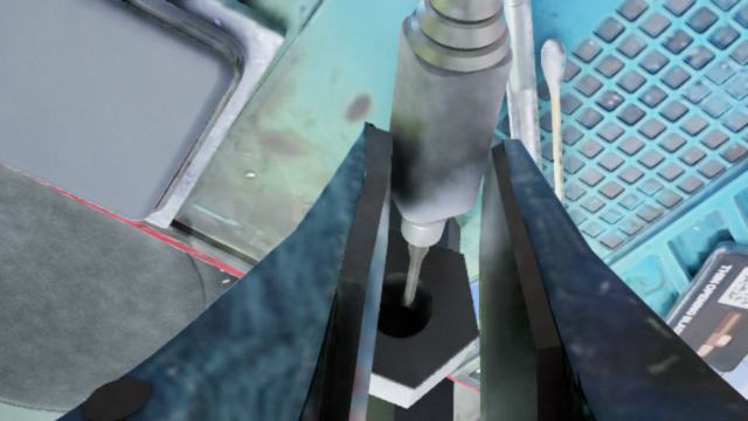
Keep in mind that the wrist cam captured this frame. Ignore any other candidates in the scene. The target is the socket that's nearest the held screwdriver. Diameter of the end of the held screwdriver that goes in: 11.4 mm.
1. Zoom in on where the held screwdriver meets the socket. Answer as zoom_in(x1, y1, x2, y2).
zoom_in(340, 160, 540, 360)
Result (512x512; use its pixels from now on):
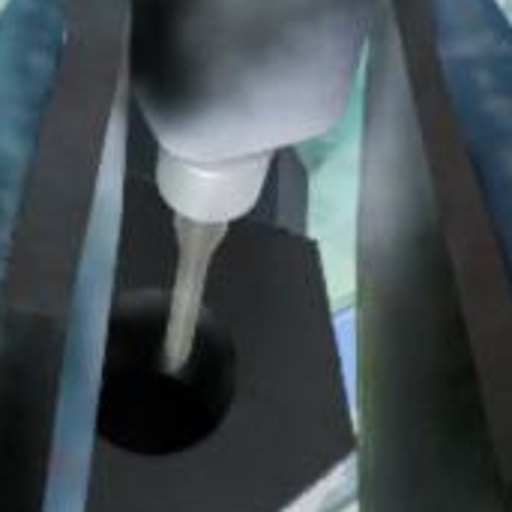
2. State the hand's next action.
Swing the held screwdriver's rear end 4.1 degrees to the left and 19.1 degrees toward the bottom of the picture, pivoting on its leading end. Move the held screwdriver 1.6 mm to the left. Then guide it straight in.
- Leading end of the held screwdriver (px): x=174, y=363
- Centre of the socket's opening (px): x=153, y=370
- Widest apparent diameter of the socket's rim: 169 px
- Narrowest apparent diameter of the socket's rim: 166 px
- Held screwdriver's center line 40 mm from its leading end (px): x=232, y=52
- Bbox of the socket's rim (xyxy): [69, 288, 238, 455]
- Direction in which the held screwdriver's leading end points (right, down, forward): [-0.06, 0.60, 0.80]
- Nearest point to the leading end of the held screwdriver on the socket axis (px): x=155, y=353
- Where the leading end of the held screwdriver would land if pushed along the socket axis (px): x=172, y=380
